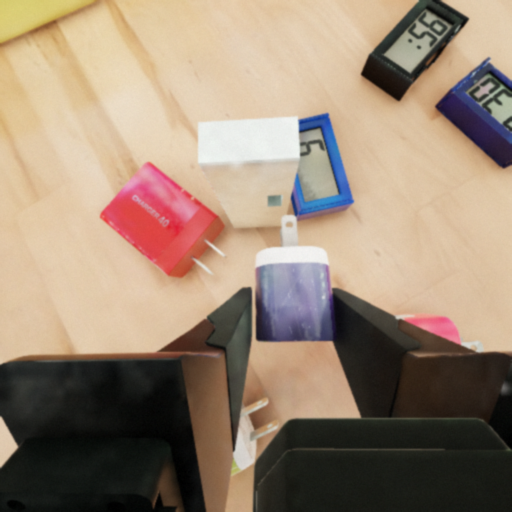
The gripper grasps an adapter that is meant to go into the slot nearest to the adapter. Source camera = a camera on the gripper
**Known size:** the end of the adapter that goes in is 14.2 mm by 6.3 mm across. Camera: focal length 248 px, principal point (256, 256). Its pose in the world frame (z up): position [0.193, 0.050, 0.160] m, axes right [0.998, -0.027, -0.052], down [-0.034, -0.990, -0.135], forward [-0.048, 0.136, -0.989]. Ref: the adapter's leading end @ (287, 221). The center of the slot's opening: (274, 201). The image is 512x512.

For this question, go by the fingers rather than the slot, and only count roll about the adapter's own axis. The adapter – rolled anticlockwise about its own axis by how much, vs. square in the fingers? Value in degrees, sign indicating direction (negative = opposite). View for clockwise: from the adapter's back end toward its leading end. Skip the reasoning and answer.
0
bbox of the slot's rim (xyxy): [267, 194, 283, 206]
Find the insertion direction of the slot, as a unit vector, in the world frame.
[0.00, 1.00, 0.00]
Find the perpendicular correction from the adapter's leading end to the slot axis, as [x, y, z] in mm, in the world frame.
[-5.2, 0.0, -2.3]
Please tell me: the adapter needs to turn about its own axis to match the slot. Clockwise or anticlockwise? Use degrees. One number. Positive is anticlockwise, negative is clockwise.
1
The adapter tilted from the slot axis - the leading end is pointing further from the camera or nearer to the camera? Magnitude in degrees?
further, 10°
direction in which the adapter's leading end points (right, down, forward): [-0.01, -0.95, 0.30]
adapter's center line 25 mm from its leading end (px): (290, 275)
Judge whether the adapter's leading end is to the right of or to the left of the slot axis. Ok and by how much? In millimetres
right, 5.4 mm
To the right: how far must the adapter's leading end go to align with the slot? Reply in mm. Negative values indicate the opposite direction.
-5.4
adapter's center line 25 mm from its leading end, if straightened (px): (289, 277)
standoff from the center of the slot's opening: 10.9 mm
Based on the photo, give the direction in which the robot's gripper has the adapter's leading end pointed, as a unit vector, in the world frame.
[0.00, 0.99, -0.17]
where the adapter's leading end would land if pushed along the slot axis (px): (286, 198)
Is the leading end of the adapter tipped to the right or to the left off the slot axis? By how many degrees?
0°
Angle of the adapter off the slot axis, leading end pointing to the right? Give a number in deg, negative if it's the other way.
0
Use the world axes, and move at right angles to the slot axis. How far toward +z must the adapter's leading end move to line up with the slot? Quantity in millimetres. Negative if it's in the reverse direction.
-2.3
